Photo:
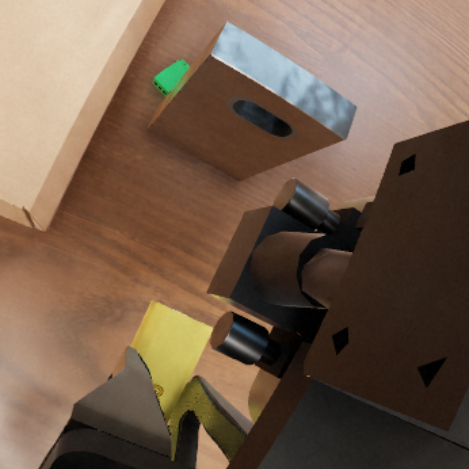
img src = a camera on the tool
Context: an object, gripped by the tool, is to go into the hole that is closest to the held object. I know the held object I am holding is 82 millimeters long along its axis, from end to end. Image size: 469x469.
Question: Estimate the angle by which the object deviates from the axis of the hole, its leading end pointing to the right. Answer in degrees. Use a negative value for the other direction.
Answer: 0
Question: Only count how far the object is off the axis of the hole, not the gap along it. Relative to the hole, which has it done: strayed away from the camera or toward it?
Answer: toward
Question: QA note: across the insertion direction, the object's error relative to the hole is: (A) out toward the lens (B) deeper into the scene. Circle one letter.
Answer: A
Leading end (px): x=182, y=314
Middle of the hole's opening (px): x=262, y=119
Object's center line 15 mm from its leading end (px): x=164, y=352
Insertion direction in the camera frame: [0.42, -0.91, 0.06]
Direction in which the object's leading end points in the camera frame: [0.42, -0.90, 0.05]
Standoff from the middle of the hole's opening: 85.7 mm
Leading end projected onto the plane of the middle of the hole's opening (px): x=270, y=112
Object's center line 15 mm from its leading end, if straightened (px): x=165, y=352
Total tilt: 1 deg
